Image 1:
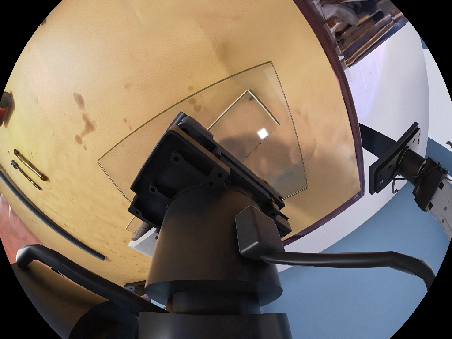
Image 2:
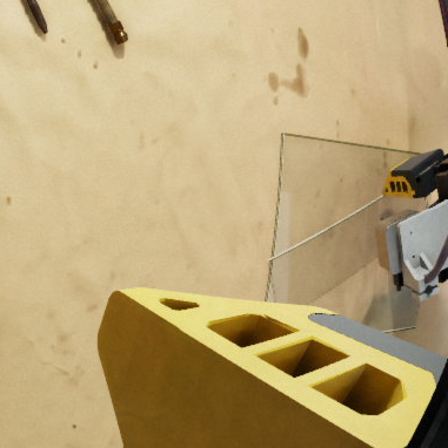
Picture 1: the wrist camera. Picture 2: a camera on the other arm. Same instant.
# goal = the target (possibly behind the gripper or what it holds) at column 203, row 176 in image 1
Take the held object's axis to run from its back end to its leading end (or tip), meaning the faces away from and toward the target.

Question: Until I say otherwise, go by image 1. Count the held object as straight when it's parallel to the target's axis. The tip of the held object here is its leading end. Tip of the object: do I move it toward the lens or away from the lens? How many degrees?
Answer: Toward the lens, 4°
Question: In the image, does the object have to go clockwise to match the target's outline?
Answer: Yes.
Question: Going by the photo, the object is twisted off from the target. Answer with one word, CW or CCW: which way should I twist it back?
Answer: CW
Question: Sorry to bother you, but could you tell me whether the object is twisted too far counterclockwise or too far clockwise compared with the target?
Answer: Counterclockwise
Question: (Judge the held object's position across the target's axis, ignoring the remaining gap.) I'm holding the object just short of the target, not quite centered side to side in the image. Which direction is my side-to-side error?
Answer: Leftward.
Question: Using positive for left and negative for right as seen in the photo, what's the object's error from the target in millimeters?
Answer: +20.1 mm
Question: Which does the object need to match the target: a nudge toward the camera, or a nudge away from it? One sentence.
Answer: It needs a nudge toward the camera.
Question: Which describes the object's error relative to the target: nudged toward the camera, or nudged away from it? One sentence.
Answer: It's nudged away from the camera.
